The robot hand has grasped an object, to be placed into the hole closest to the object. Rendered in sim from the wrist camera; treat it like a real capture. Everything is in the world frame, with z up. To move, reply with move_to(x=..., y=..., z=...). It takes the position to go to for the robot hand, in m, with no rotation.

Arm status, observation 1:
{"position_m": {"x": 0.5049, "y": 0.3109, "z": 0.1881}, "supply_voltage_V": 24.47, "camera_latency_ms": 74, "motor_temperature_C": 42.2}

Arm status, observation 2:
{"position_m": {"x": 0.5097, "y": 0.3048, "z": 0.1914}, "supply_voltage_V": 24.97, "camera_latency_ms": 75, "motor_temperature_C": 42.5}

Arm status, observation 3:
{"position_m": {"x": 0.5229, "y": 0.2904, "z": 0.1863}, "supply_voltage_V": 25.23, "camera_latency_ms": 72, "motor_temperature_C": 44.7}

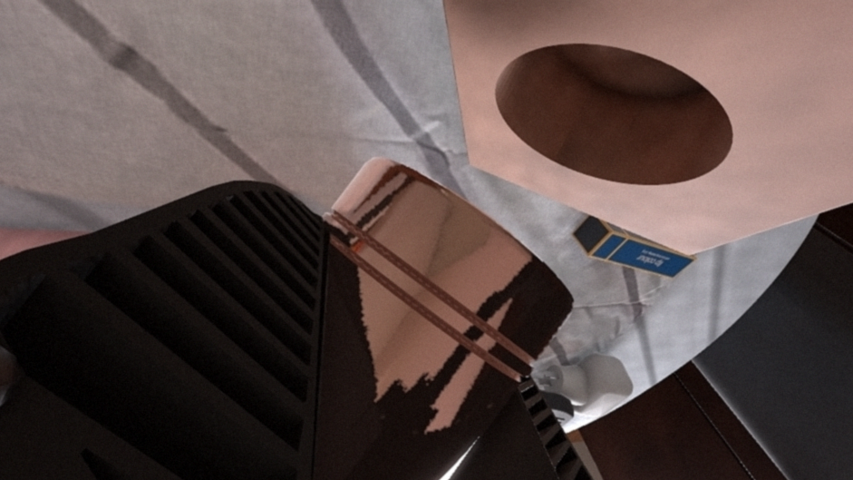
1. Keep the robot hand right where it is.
move_to(x=0.5229, y=0.2904, z=0.1863)

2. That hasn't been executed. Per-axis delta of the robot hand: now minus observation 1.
{"x": 0.0180, "y": -0.0205, "z": -0.0018}
